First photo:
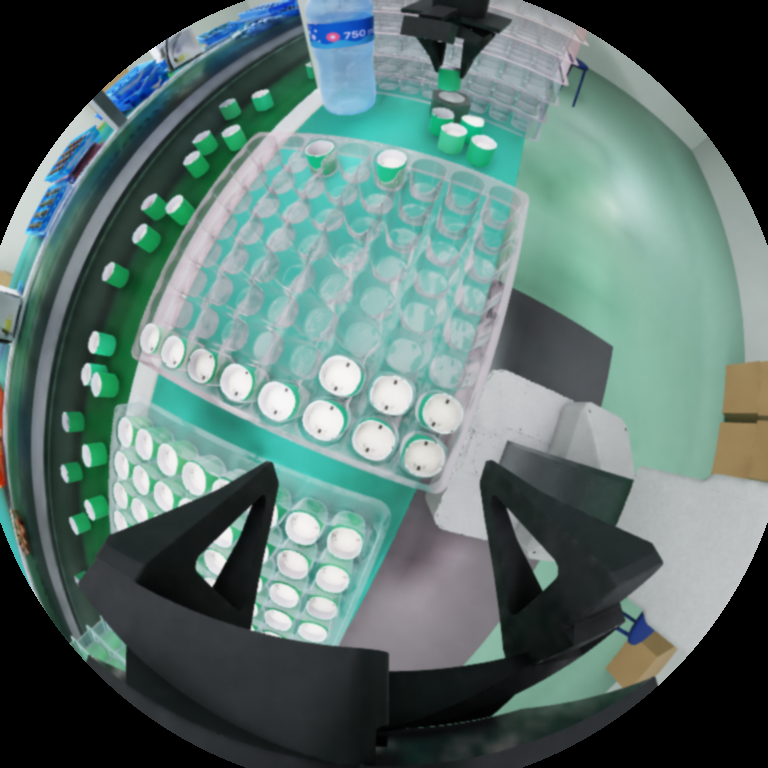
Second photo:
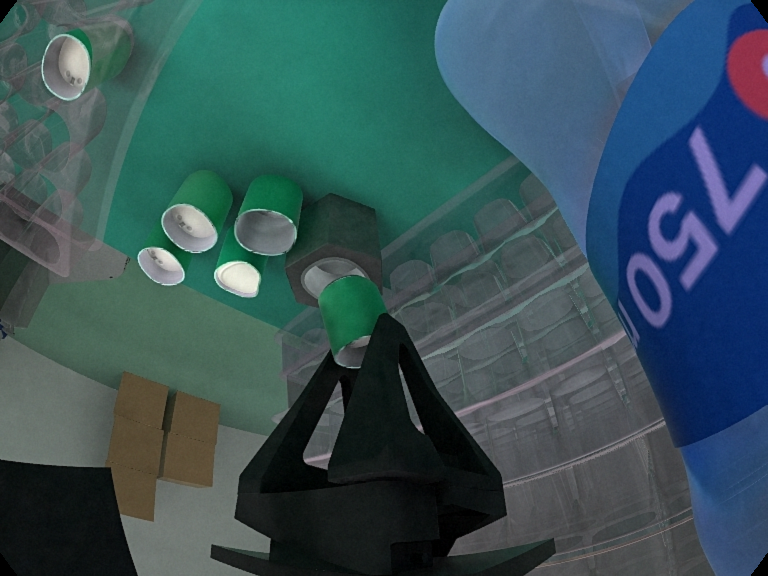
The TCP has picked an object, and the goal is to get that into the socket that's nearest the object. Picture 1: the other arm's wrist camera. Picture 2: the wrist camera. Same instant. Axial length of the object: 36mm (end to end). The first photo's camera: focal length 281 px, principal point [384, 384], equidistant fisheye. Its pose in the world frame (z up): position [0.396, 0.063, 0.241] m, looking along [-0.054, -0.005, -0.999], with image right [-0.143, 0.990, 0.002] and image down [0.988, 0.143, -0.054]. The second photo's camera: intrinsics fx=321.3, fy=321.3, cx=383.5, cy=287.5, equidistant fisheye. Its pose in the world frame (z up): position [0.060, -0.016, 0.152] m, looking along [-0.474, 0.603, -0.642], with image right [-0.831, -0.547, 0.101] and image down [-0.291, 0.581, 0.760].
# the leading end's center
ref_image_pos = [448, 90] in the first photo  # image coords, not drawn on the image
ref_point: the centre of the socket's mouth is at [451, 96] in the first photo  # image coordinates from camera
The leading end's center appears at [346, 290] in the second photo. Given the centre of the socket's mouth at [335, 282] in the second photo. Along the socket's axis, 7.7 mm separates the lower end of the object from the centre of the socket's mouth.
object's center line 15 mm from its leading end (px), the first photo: [449, 81]
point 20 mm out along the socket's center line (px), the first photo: [454, 85]
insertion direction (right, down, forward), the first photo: [0.00, 0.05, 1.00]
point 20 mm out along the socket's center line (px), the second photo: [336, 314]
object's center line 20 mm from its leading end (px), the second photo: [358, 323]
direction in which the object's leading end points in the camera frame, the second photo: [-0.33, -0.76, 0.56]
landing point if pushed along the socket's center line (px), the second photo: [346, 278]
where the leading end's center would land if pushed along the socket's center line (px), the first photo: [447, 95]
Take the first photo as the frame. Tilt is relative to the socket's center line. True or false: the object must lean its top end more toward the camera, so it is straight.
True
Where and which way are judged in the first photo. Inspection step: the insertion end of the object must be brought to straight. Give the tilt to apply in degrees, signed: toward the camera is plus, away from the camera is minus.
-12.6°
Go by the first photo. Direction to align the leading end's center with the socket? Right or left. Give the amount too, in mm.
right, 5.5 mm
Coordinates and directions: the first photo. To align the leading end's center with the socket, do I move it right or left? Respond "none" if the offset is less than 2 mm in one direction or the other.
right
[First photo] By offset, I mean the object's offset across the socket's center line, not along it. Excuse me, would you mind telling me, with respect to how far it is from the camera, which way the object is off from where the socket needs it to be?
Too far from the camera
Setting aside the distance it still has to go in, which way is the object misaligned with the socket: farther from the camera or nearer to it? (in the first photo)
Farther
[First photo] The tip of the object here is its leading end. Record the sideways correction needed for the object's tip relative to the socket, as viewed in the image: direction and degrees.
Left, 5.4°
